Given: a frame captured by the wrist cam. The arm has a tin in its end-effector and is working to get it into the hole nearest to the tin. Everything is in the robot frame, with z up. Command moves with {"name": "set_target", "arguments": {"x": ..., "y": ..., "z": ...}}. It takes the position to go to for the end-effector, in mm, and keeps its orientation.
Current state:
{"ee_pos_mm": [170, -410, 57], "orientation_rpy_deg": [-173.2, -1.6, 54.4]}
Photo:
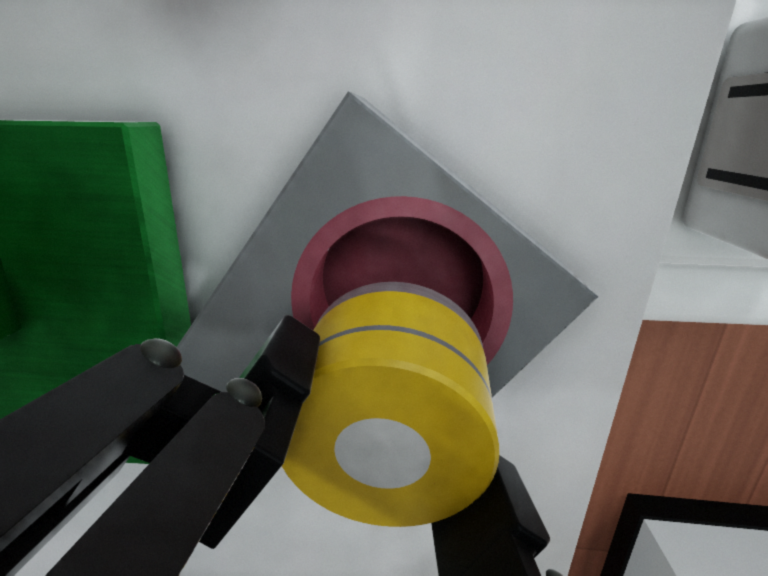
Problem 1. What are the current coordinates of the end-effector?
[170, -410, 57]
